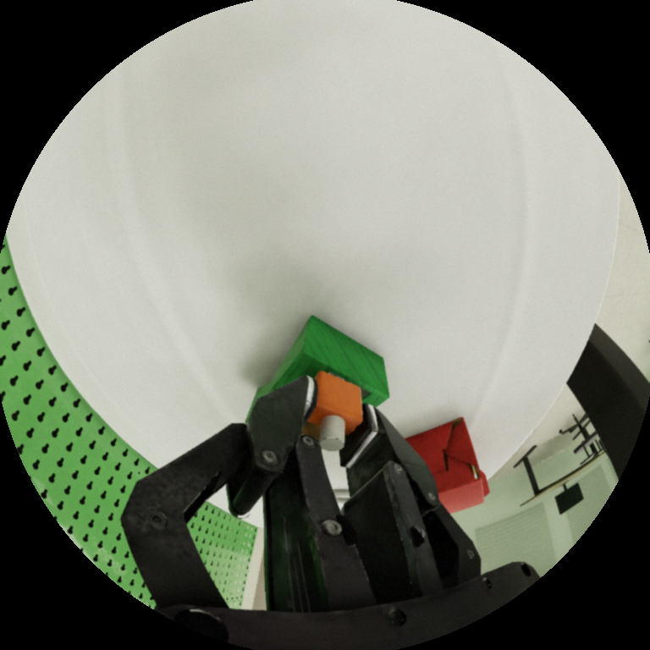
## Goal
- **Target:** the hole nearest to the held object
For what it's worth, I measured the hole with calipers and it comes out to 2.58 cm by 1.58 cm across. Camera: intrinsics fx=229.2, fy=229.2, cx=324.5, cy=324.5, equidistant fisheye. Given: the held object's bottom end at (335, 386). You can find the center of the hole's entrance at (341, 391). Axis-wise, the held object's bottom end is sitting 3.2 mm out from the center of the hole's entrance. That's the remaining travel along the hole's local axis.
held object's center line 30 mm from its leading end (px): (332, 433)
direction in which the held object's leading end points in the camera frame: [0.07, -0.44, 0.90]
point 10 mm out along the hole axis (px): (341, 406)
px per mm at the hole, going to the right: 1.9
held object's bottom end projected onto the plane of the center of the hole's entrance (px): (335, 381)
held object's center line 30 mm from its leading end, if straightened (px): (331, 437)
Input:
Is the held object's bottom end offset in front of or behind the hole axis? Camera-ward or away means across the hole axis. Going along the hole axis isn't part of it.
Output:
in front
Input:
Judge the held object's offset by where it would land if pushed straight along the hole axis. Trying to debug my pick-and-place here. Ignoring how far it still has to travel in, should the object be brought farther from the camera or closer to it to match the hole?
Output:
Farther
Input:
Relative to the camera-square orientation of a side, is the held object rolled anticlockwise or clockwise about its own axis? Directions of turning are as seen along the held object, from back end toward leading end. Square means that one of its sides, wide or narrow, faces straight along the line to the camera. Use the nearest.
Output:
clockwise
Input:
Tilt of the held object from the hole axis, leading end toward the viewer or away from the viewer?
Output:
away
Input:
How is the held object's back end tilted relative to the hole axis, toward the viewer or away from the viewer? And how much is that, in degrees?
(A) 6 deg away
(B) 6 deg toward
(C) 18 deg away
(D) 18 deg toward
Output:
B
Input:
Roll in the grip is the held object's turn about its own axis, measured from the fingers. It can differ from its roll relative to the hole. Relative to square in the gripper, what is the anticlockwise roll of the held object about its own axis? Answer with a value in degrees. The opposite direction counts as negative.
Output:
3
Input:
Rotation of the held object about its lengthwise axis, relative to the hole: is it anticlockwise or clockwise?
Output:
anticlockwise
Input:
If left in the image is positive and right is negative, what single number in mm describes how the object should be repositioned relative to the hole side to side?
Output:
-3.6 mm
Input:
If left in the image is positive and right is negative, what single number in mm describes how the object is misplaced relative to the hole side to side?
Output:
+3.6 mm
